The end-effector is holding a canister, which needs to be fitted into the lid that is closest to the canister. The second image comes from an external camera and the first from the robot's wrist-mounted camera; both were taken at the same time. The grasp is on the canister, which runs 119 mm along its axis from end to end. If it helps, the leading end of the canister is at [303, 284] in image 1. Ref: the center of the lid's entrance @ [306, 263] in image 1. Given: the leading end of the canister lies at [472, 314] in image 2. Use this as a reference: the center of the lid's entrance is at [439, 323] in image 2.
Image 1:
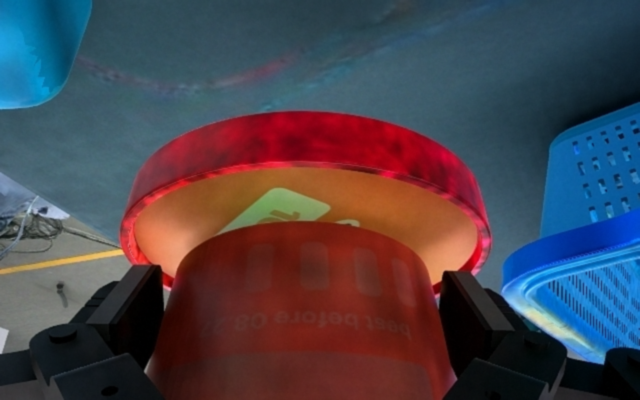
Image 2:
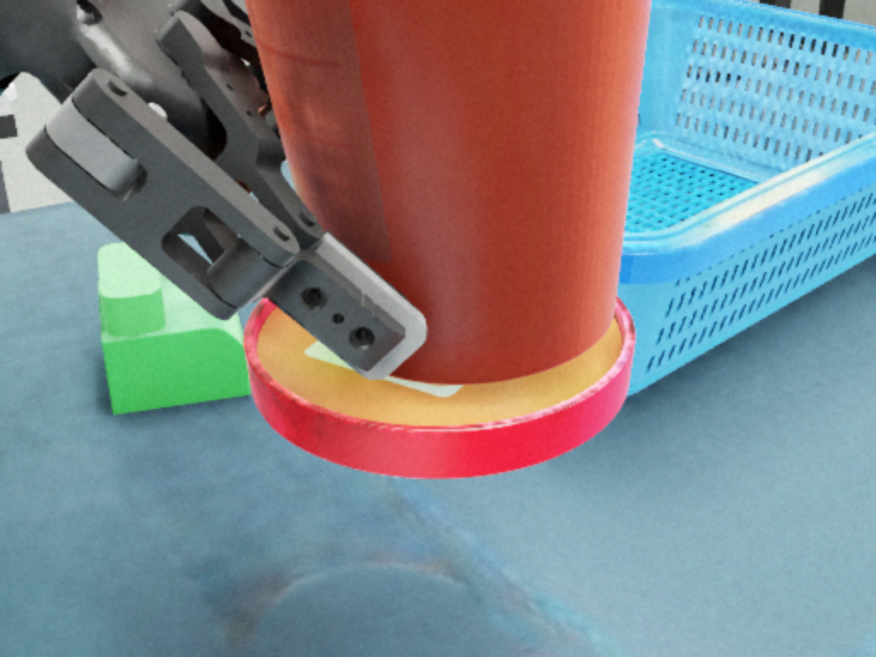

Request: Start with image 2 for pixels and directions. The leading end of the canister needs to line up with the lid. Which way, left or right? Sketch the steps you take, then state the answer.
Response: Leading end at [472, 314], lid at [439, 323]
Gap along the axis ≈ 3.2 mm
Pushed straight in, it lands at [472, 323]
Its miss has a component of 33.5 px right
Scale that way ≈ 3.37 px/mm
Offset = 33.5 / 3.37 = 9.9 mm
Answer: Left

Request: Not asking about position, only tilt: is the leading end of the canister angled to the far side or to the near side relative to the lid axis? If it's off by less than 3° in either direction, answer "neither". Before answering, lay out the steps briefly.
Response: If it were straight, the canister would be seen about 62° from end-on
It's seen about 62° from end-on
Its tail end leans 62 - 62 = 0°
Answer: neither

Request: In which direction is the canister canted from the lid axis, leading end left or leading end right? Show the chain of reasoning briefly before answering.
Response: Leading end at [472, 314]
50 mm back along its center line: [461, 154]
If it were straight, that would be at [472, 155]
The difference has a component of 11.5 px left
At about 3.61 px/mm, that's 11.5 / 3.61 = 3.2 mm
Its tail end leans asin(3.2 / 50) = 4° that way, so its leading end points right
Answer: Right
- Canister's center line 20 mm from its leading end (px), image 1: [302, 342]
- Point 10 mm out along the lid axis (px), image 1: [305, 292]
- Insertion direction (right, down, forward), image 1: [0.01, -0.86, 0.51]
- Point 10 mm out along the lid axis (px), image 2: [438, 293]
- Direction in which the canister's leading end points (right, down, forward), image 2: [0.08, 0.88, 0.47]
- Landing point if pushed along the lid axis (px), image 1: [303, 275]

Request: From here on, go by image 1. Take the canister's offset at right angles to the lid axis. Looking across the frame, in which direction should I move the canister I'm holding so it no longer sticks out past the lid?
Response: To the right.

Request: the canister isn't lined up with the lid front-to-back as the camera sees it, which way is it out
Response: back, away from the camera

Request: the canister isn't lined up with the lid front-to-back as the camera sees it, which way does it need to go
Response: forward, toward the camera

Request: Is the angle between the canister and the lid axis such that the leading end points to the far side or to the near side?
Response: Far side

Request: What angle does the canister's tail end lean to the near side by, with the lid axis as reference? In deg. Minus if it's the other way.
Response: +4

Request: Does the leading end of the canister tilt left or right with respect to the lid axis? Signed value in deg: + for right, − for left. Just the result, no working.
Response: -1
